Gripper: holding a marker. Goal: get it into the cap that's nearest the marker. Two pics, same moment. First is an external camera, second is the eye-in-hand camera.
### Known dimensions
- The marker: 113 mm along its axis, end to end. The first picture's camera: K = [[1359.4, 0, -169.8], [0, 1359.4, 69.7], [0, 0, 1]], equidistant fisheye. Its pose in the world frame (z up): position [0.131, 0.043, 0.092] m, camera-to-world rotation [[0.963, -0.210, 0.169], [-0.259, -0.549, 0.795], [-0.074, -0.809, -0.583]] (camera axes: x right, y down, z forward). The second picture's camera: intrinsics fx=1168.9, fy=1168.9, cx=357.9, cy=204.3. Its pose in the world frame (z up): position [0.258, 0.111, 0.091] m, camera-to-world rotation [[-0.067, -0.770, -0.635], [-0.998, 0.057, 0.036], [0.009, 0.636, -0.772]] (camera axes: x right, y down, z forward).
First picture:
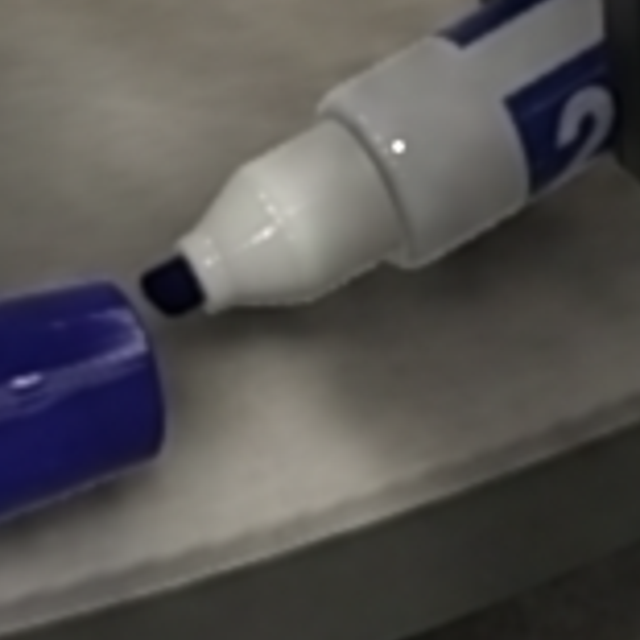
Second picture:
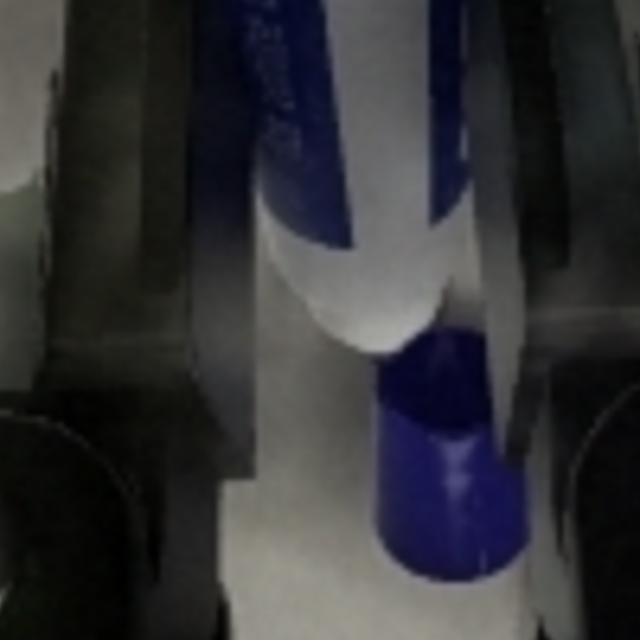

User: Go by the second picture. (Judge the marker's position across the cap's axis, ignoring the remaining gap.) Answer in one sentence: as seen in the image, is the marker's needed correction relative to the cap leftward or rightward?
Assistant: Its needed correction is rightward.
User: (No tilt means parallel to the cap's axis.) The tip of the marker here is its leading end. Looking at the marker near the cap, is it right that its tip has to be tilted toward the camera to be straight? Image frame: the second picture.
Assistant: Yes
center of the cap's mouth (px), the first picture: (125, 370)
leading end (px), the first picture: (143, 299)
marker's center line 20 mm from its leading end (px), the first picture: (345, 190)
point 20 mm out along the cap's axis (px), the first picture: (336, 304)
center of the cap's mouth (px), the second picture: (449, 378)
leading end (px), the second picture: (383, 353)
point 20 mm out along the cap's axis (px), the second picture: (445, 232)
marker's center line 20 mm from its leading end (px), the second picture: (374, 253)
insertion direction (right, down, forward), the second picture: [0.07, 0.77, 0.63]
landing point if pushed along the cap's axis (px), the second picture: (385, 383)
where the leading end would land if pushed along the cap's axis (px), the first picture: (93, 313)
